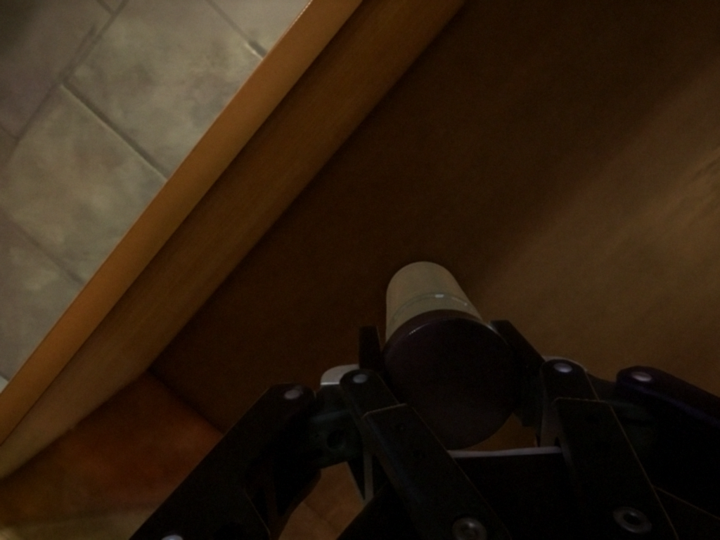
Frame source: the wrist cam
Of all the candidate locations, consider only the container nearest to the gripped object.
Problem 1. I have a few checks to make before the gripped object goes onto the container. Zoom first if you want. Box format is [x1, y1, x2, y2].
[320, 200, 580, 460]
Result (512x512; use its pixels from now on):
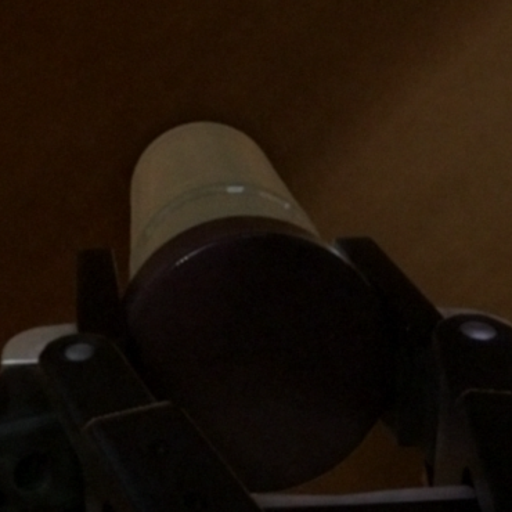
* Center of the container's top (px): (234, 300)
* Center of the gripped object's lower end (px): (242, 339)
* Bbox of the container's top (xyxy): [136, 205, 334, 390]
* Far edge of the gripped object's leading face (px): (274, 453)
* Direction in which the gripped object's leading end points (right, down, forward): [-0.02, -0.15, 0.99]
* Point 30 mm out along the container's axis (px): (254, 368)
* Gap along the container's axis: 22.3 mm
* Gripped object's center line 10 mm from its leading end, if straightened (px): (249, 365)
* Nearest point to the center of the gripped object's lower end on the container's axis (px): (248, 348)
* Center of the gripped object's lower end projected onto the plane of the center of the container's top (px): (229, 292)
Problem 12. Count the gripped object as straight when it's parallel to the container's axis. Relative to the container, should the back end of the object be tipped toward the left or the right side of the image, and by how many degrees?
Toward the left side, 5 degrees
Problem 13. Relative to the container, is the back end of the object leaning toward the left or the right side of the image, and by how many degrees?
Toward the right side, 5 degrees
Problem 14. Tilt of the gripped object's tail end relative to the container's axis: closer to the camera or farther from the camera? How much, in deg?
Closer, 1°
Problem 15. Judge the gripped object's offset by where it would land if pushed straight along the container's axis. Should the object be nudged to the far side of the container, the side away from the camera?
Yes
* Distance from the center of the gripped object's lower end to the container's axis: 2.0 mm
